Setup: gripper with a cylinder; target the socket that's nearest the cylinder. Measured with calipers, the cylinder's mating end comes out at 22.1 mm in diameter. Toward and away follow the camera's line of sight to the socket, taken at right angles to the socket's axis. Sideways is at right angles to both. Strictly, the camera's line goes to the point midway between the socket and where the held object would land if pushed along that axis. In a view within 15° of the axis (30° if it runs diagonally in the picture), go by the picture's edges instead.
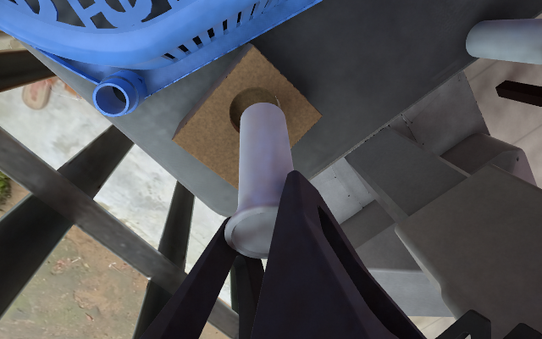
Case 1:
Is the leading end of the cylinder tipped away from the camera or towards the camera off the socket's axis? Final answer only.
towards
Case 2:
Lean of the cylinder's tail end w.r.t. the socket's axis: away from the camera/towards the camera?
away
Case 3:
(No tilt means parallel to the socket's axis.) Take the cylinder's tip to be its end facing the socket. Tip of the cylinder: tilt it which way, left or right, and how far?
11.1° to the left
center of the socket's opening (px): (255, 113)
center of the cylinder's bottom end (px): (263, 121)
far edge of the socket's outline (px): (265, 136)
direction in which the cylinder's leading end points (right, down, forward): [-0.06, -0.70, 0.71]
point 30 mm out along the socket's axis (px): (261, 129)
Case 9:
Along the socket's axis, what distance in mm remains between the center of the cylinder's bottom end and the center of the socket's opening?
Hard to tell from nearly end-on: probably 6 to 25 mm. A look from the side would help.
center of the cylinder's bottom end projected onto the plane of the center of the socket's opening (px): (259, 112)
